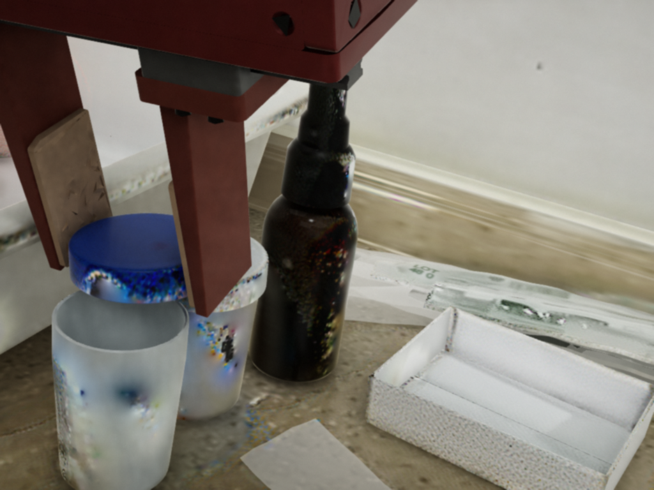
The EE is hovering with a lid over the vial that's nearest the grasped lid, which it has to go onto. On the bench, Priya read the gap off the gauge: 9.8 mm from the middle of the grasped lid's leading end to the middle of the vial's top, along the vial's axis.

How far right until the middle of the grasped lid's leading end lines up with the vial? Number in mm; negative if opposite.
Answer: -5.7
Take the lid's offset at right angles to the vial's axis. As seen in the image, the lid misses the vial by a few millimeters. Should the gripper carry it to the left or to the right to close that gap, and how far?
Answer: To the left, 5.7 mm
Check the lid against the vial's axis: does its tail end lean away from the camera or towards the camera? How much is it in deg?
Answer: Away, 2°
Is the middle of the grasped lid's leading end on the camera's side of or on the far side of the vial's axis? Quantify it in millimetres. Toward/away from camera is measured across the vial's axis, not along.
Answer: Far side, 7.9 mm
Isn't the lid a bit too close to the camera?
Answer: No
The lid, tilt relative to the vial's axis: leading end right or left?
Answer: Right
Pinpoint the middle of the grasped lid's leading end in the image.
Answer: (145, 270)
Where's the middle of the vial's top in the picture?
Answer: (121, 315)
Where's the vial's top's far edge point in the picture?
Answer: (124, 282)
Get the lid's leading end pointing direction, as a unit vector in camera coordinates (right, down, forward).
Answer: [-0.06, 0.91, 0.40]
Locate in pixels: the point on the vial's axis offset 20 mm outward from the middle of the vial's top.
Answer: (124, 249)
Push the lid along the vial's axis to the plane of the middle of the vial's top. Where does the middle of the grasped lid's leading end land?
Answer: (143, 301)
